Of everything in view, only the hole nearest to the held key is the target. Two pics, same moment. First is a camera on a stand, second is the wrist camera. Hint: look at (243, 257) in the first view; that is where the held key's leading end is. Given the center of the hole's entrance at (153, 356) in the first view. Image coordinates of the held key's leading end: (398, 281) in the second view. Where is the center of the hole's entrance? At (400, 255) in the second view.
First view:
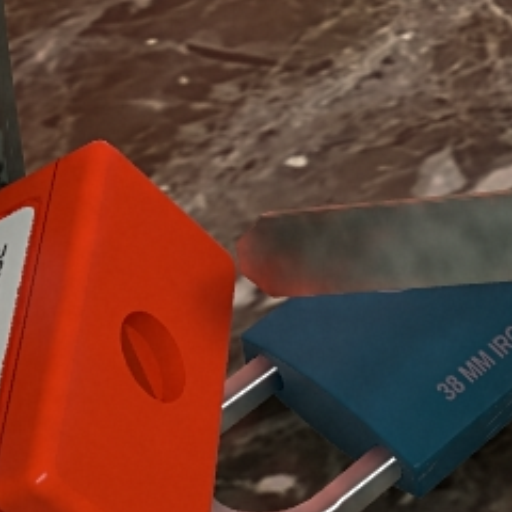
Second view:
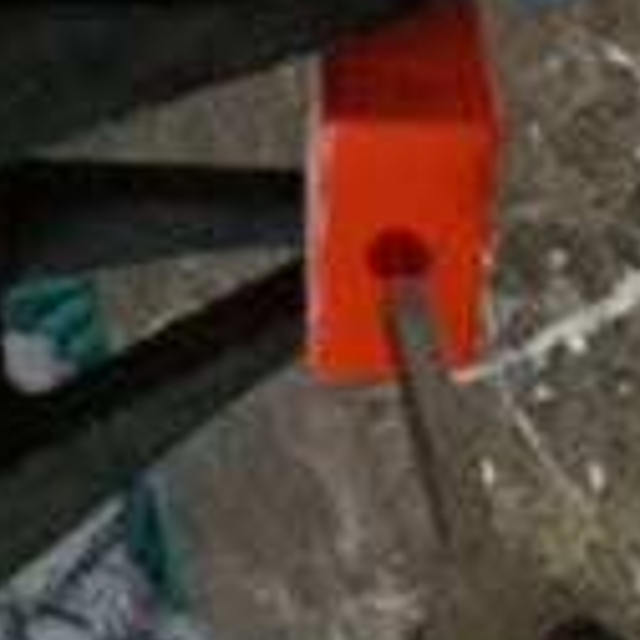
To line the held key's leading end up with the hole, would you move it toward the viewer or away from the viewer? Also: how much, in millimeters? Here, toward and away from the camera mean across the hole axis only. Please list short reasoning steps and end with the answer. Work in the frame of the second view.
The second view: leading end at (398, 281), hole at (400, 255)
The first view: leading end at (243, 257), hole at (153, 356)
Let g be the gap along the axis, d the offset away from the second view's camera, and s the offset to the right in the second view
s ≈ -0.4 mm
In the second view it looks 2.6 mm out along the axis: 0.68 g + 0.73 d = 2.6
In the first view it looks 10.2 mm out along the axis: 0.85 g - 0.37 d + 0.38 s = 10.2
Solving: g = 9.8 mm, d = -5.5 mm
Answer: away, 5.5 mm
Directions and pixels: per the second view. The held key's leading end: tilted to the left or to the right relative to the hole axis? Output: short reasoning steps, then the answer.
Leading end at (398, 281)
30 mm back along its center line: (473, 559)
If it were straight, that would be at (416, 520)
The difference has a component of 54.4 px to the right
At about 10.83 px/mm, that's 54.4 / 10.83 = 5.0 mm
Its rear end leans asin(5.0 / 30) = 10° that way, so its leading end points to the left
Answer: left
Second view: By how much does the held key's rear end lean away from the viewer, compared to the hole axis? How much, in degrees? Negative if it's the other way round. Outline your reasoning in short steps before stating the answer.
If it were straight, the held key would be seen about 44° from end-on
It's seen about 61° from end-on
Its rear end leans 61 - 44 = 17° away from the viewer, so its leading end points toward the viewer
Answer: +17
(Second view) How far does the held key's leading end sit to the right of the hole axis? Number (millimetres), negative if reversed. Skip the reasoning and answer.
-0.4
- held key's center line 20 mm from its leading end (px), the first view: (456, 239)
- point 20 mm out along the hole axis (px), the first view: (347, 264)
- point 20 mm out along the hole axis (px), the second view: (411, 392)
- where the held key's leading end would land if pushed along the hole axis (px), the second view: (393, 219)
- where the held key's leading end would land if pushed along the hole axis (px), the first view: (151, 301)
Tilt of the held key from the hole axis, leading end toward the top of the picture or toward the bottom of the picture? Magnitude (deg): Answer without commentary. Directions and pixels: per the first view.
up, 18°
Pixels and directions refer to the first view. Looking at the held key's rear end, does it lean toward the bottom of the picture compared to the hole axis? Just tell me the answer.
yes
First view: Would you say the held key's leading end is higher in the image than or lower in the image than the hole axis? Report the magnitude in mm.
higher, 4.3 mm
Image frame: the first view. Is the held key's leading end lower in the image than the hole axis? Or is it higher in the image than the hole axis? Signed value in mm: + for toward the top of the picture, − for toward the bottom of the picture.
+4.3
